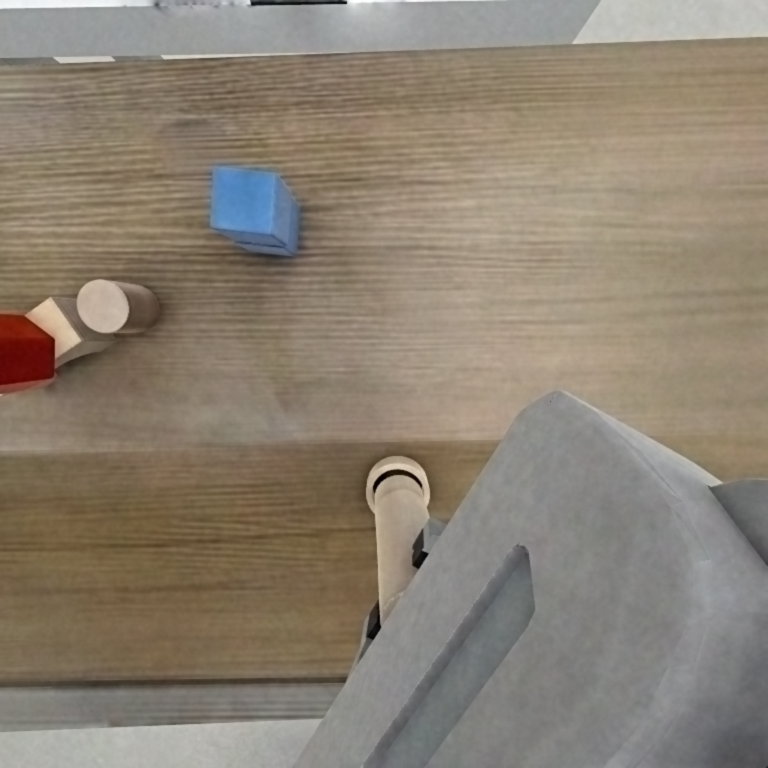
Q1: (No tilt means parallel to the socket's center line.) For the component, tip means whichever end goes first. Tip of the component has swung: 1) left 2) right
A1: 1

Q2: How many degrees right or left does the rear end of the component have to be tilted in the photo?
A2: 3° left.

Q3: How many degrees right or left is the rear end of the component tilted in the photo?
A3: 3° right.

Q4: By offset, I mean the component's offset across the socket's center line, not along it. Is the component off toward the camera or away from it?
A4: toward

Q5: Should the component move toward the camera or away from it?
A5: away

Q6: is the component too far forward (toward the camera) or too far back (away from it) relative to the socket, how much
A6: too far forward, 1.9 mm

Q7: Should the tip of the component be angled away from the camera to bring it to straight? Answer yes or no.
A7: yes

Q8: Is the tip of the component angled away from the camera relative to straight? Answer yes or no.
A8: no
